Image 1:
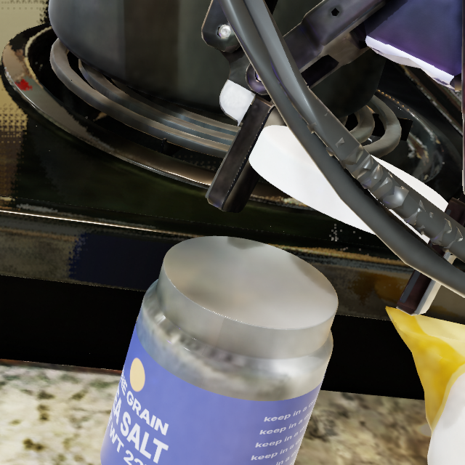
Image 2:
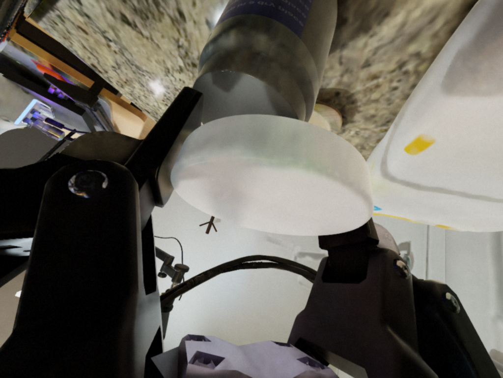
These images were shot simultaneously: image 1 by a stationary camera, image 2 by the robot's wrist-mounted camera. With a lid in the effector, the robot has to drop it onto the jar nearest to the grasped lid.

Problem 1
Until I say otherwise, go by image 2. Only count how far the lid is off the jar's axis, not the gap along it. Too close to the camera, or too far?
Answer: Too close.
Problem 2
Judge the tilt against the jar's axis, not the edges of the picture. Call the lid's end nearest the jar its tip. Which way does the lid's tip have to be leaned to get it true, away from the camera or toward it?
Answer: Toward
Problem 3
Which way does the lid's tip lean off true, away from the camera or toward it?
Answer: Away
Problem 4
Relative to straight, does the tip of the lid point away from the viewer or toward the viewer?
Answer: away
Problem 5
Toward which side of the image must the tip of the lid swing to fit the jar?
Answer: Right
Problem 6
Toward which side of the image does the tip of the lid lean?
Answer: Left
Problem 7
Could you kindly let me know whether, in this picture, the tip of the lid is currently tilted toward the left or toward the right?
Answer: The tip is tilted toward the left.
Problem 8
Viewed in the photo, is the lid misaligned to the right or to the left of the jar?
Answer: Right
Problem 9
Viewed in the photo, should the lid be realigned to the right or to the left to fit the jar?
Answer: Left
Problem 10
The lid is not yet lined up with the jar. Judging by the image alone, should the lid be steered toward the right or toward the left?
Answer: Toward the left
